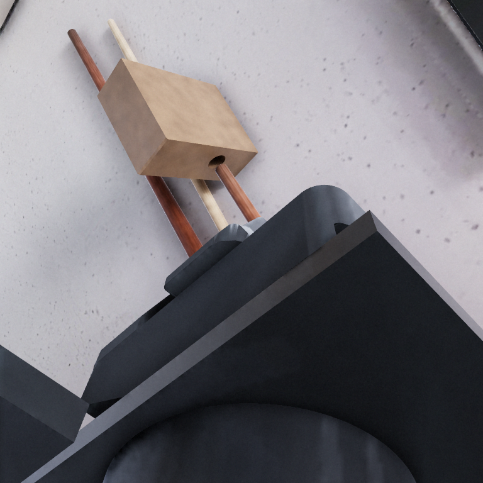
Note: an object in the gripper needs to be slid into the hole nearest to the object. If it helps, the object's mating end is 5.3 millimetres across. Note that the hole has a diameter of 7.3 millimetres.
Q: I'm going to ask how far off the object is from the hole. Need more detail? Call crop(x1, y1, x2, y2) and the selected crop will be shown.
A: crop(180, 130, 280, 230)
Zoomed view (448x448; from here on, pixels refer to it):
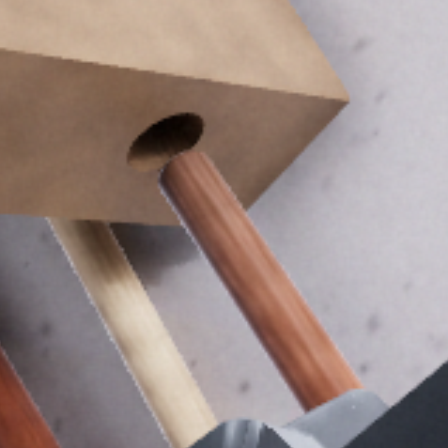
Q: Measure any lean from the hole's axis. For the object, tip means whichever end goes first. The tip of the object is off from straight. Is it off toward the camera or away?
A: toward
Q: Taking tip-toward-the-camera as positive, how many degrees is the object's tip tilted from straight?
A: 5 degrees
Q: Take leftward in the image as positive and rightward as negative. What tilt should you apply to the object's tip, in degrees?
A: -2°
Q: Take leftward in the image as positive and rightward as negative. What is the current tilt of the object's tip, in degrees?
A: 2°
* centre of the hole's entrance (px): (165, 142)
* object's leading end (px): (178, 163)
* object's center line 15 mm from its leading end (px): (271, 305)
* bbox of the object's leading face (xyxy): [153, 145, 202, 182]
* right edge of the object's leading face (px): (202, 147)
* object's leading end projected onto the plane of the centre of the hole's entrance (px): (164, 141)
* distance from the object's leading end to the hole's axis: 0 mm
